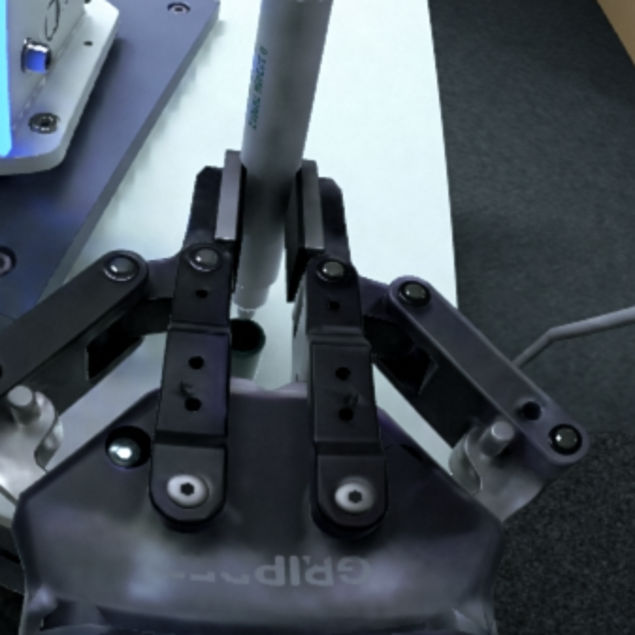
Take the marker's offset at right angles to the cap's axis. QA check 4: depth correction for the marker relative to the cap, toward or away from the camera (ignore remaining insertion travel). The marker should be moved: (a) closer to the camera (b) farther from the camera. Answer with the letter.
a

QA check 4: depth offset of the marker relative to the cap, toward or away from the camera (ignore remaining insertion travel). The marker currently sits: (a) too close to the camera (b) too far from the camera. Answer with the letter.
b
